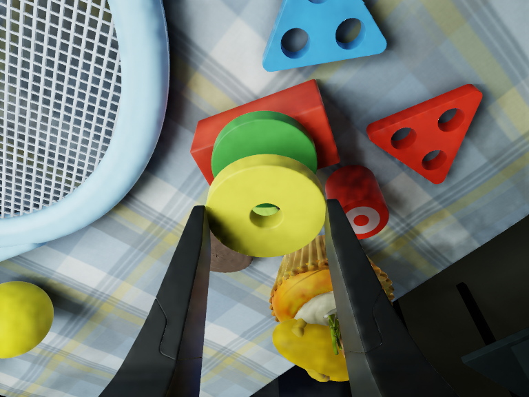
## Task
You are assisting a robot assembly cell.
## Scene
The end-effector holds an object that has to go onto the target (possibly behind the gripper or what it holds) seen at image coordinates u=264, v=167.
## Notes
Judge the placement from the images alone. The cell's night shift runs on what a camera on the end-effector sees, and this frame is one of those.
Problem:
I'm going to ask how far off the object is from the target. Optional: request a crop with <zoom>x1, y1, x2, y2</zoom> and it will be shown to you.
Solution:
<zoom>180, 90, 410, 320</zoom>
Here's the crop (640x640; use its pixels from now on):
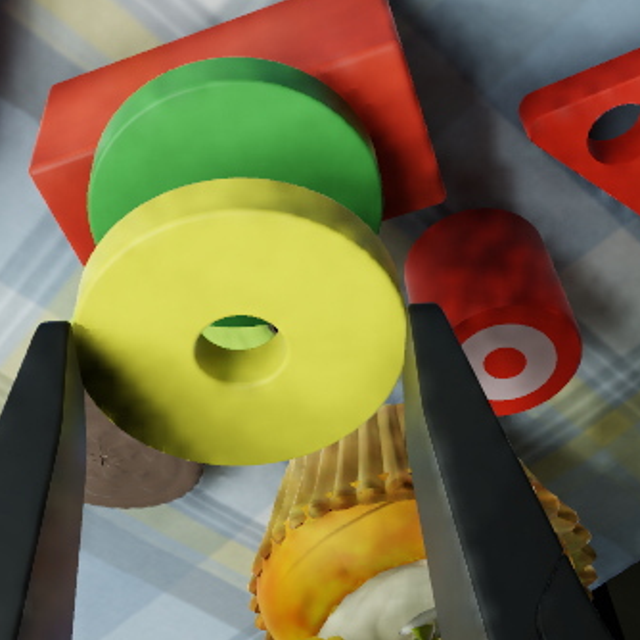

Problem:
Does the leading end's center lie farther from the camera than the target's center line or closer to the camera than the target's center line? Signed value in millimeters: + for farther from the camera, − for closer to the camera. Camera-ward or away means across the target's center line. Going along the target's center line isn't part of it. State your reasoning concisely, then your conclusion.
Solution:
Leading end at (239, 314), target at (235, 216)
Gap along the axis ≈ 19.0 mm
Pushed straight on, it lands at (238, 233)
Its miss has a component of 17.5 px farther from the camera
Scale that way ≈ 5.54 px/mm
Offset = 17.5 / 5.54 = 3.2 mm
=> 3.2

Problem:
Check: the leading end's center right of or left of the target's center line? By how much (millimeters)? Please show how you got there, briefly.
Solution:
Leading end at (239, 314), target at (235, 216)
Gap along the axis ≈ 19.0 mm
Pushed straight on, it lands at (238, 233)
Its miss has a component of 2.2 px right
Scale that way ≈ 6.7 px/mm
Offset = 2.2 / 6.7 = 0.3 mm
=> Right, 0.3 mm
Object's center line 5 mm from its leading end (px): (240, 338)
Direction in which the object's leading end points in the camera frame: [-0.01, -0.62, 0.78]
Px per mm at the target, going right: 6.7
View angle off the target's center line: 34°
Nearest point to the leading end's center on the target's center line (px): (237, 296)
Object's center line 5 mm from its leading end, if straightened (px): (240, 338)
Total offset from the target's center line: 3.2 mm
